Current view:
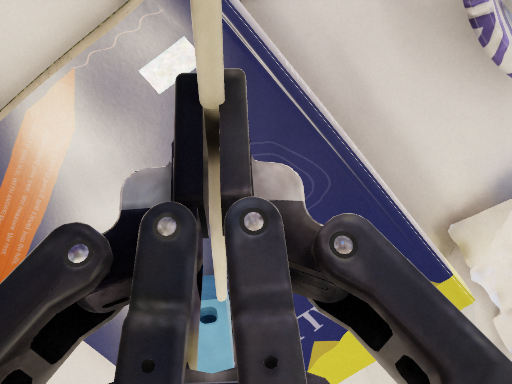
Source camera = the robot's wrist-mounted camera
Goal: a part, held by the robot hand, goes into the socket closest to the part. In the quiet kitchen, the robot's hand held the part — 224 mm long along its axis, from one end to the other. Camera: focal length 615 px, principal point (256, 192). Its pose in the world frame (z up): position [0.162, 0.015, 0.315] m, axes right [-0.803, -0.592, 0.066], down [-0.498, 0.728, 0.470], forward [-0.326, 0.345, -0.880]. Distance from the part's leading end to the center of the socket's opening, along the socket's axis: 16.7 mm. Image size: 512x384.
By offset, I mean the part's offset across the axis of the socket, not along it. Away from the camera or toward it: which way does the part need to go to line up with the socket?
toward
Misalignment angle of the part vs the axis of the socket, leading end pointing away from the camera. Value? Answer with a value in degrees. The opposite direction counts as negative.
-1
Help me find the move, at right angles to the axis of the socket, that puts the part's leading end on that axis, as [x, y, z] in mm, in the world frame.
[4.3, 4.7, 2.0]
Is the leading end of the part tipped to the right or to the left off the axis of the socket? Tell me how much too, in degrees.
Right, 1 deg
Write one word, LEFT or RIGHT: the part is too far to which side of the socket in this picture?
RIGHT
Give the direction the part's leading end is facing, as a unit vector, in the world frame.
[-0.50, 0.67, -0.54]
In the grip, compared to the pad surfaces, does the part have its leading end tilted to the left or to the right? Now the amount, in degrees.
0 deg
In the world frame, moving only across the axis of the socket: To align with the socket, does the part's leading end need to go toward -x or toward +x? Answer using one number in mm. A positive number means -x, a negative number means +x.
-4.3
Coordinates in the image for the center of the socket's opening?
(208, 315)
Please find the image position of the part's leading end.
(221, 298)
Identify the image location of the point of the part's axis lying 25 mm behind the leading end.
(220, 277)
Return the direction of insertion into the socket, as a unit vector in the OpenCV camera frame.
[-0.05, 0.46, 0.88]
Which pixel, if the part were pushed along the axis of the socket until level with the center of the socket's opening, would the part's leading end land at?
(221, 309)
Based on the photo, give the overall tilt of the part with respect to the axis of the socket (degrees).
2 deg
